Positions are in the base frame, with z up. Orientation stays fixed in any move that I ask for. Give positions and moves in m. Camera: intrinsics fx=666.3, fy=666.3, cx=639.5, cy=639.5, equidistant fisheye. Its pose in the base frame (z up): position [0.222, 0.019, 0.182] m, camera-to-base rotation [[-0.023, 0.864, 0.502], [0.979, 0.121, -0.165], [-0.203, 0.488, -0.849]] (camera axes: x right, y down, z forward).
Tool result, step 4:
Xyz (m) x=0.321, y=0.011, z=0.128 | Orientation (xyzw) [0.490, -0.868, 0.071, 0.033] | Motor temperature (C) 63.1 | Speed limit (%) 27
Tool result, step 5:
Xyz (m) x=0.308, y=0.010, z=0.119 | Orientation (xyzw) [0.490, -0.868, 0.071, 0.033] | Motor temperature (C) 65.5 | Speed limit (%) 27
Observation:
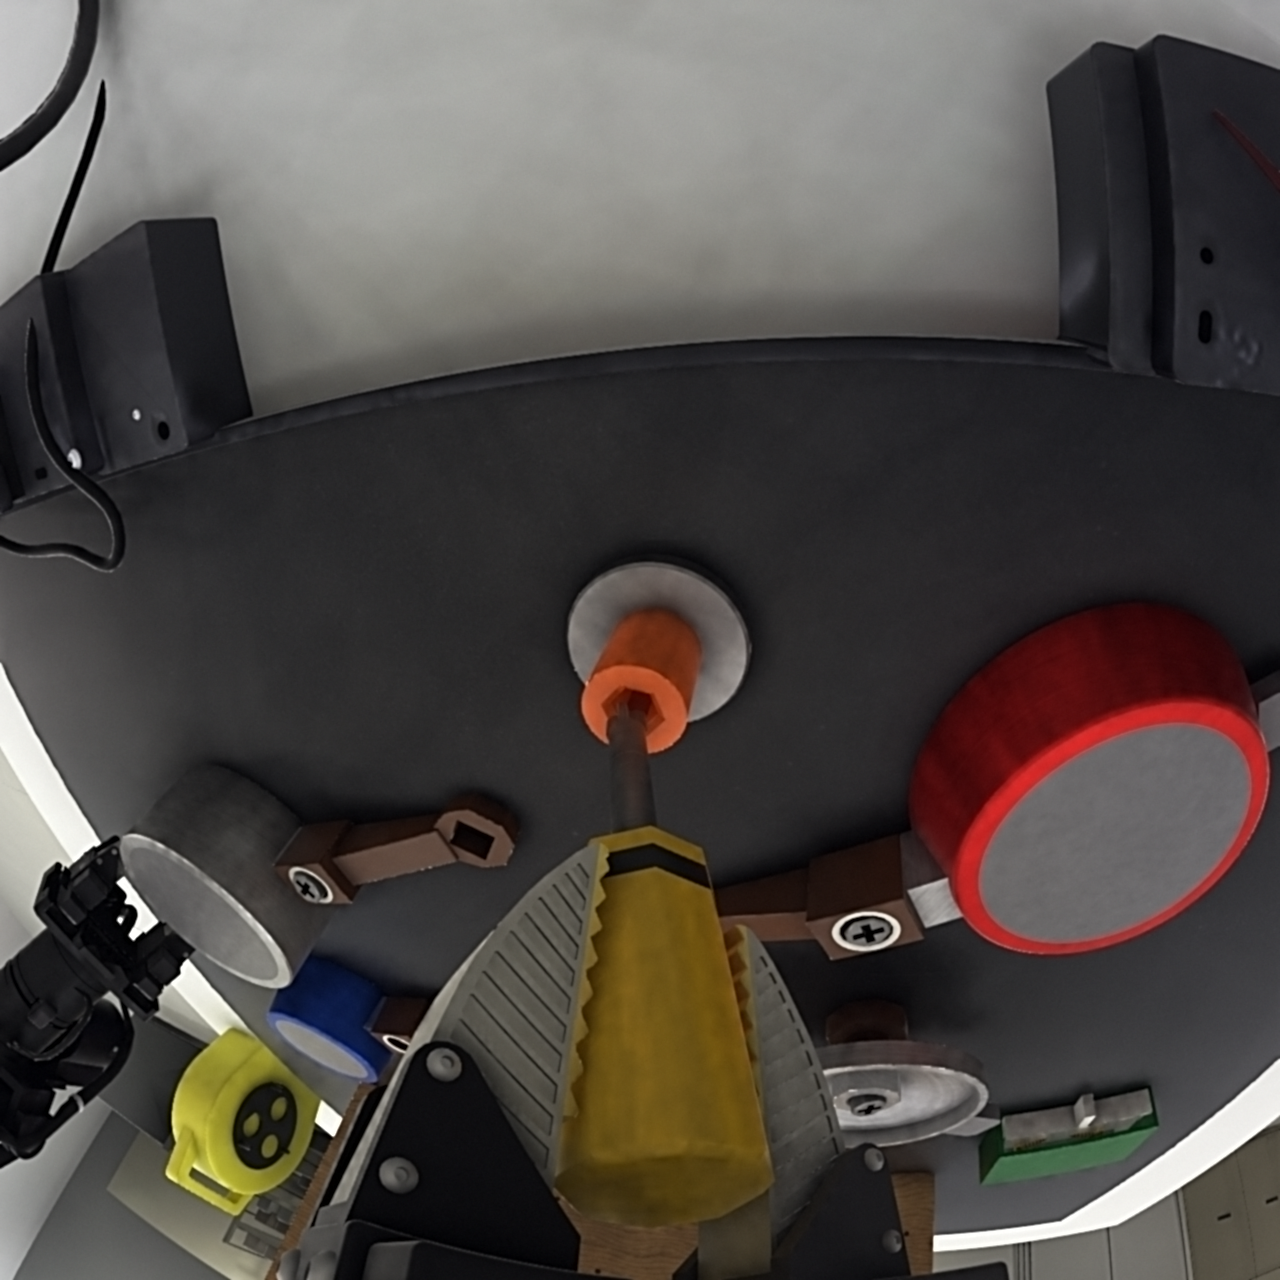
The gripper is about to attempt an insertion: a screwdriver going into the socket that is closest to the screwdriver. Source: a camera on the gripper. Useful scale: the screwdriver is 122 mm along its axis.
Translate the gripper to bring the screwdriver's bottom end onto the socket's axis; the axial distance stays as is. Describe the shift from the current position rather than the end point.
x=0.000, y=0.002, z=0.000
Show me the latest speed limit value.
27%
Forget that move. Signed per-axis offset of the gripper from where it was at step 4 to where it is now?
x=-0.013, y=-0.001, z=-0.009
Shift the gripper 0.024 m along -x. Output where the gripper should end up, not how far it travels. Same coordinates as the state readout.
x=0.284, y=0.010, z=0.119
